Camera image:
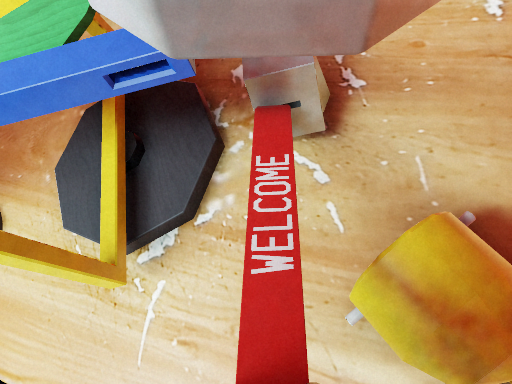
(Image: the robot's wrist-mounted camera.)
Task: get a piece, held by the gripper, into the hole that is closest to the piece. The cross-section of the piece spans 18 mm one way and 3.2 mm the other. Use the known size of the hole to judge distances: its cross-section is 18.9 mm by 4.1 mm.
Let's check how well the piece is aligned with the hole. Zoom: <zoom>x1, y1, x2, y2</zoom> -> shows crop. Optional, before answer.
<zoom>190, 90, 350, 250</zoom>
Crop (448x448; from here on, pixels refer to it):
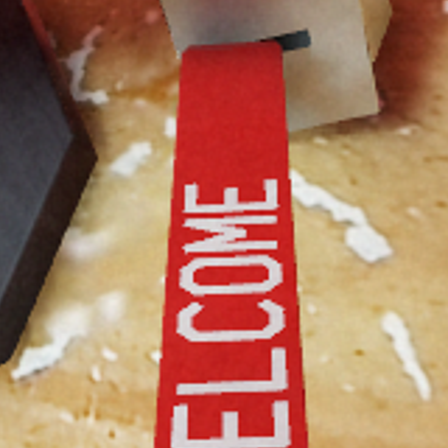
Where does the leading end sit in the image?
(231, 46)
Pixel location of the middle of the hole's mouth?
(259, 49)
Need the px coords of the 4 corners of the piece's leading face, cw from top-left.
(185, 44), (278, 38), (278, 48), (186, 54)
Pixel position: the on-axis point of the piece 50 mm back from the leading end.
(231, 208)
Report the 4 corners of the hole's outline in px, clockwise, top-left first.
(206, 52), (308, 28), (312, 45), (211, 68)
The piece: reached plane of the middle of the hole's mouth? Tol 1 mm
Yes
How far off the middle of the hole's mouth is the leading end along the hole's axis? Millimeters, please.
0.6 mm
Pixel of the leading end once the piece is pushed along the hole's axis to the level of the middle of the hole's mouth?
(231, 44)
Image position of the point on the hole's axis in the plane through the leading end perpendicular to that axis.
(259, 51)
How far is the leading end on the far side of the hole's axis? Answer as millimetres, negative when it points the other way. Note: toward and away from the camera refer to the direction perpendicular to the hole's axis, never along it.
-2.1
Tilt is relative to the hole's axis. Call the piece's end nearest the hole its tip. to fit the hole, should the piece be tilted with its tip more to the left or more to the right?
left
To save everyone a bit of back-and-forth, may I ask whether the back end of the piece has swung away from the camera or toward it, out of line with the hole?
Toward
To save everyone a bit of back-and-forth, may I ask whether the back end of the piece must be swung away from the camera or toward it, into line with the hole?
Away
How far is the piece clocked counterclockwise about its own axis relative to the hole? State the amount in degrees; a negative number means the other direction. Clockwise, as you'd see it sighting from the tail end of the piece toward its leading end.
-9
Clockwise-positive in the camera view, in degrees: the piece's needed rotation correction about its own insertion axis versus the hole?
-9°
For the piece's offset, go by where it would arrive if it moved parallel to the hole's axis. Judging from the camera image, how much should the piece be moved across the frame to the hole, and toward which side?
4.9 mm toward the right
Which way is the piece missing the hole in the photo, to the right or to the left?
It's missing it to the left.
